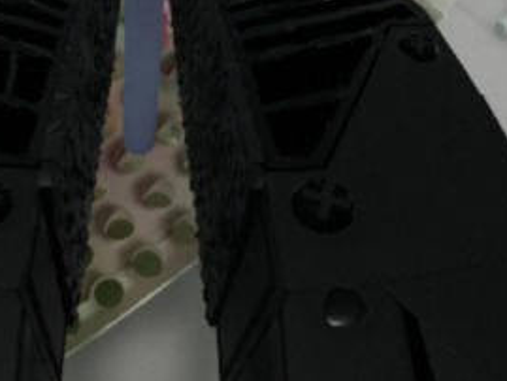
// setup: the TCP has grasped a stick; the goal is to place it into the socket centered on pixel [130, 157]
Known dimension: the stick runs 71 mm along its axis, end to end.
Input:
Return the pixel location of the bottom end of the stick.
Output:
(139, 141)
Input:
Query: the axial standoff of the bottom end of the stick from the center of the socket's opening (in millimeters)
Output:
2.2 mm
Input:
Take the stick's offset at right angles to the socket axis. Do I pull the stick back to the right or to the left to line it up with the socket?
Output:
left
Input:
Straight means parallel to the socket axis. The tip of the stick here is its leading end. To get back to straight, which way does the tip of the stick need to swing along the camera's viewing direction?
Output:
Away from the camera
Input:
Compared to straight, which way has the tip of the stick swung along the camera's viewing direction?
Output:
Toward the camera
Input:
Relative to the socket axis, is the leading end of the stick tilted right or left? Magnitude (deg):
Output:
left, 1°
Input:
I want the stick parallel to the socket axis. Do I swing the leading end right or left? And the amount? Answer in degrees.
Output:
right, 1°
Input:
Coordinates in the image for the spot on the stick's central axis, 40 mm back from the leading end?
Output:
(143, 27)
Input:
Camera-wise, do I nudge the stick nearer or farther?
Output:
nearer
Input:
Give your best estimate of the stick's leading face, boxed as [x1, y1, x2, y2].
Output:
[123, 129, 155, 154]
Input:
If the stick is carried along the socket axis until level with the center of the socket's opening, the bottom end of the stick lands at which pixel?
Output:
(139, 144)
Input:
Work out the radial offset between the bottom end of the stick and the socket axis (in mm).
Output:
4.4 mm
